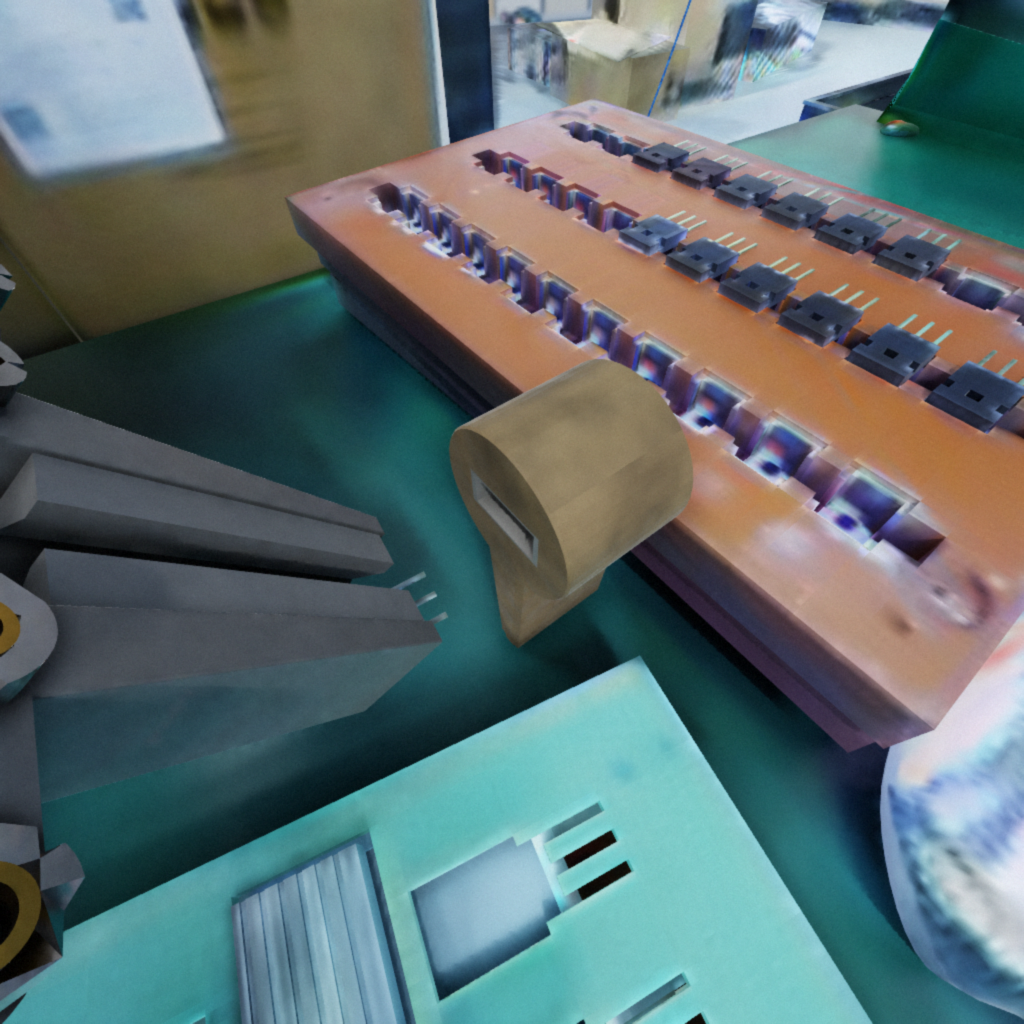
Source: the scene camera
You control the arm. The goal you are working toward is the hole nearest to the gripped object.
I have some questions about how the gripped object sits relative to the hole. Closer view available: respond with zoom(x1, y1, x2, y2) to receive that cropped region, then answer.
zoom(330, 440, 590, 700)
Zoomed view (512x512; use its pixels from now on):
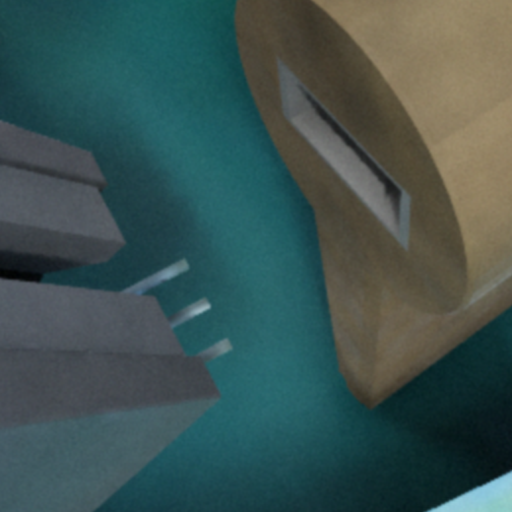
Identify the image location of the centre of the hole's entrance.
(341, 152)
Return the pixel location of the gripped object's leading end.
(208, 302)
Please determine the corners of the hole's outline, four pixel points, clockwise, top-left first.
(284, 68), (401, 190), (399, 239), (290, 120)
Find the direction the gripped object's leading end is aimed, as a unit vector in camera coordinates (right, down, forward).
[0.86, -0.44, 0.24]
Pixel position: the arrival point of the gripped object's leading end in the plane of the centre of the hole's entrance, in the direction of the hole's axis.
(341, 215)
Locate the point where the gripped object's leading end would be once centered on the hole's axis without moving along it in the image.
(193, 244)
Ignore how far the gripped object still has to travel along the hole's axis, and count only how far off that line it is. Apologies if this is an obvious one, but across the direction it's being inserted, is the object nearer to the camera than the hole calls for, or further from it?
further
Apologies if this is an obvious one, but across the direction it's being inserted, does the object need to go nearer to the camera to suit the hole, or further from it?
nearer
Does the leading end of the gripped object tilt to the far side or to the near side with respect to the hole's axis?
near side
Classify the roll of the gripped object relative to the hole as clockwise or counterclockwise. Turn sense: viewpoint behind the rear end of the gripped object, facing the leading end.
clockwise
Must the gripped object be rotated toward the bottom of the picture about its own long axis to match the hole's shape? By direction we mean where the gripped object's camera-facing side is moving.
no
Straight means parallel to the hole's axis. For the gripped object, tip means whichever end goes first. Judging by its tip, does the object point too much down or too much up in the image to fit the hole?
down
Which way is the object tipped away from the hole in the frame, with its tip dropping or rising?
dropping
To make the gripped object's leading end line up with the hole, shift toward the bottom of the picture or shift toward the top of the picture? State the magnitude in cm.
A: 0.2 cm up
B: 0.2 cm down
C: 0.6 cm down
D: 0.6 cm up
D
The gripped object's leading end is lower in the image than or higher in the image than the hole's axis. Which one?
lower
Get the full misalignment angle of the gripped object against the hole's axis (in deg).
8°
